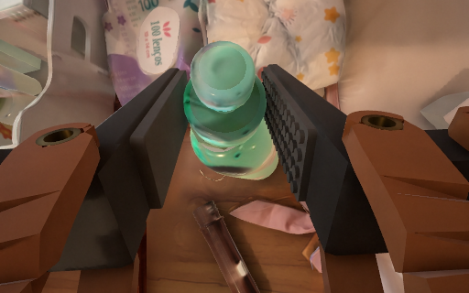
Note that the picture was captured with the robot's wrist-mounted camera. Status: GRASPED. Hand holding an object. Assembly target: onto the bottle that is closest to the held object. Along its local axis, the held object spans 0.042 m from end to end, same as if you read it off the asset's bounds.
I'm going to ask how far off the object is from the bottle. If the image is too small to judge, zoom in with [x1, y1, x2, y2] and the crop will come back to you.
[130, 0, 350, 220]
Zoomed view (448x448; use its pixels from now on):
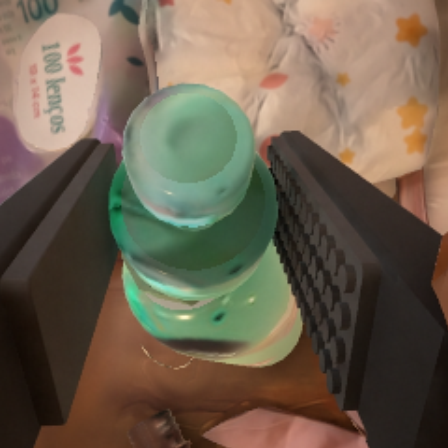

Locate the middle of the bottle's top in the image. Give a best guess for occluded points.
(170, 245)

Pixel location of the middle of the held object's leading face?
(195, 228)

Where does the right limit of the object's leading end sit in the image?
(268, 229)

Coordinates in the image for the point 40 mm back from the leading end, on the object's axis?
(188, 144)

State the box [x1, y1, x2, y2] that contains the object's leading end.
[121, 160, 268, 300]

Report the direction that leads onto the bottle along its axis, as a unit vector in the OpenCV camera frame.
[0.23, 0.16, 0.96]

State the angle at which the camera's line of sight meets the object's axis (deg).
18°

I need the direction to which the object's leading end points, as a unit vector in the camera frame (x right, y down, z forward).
[-0.01, 0.16, 0.99]

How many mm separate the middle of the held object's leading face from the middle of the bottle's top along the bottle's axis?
14.6 mm

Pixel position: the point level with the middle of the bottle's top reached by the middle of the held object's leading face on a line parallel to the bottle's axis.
(210, 245)

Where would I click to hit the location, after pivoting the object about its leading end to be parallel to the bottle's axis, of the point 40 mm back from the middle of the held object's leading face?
(122, 147)

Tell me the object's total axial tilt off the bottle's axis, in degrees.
14°
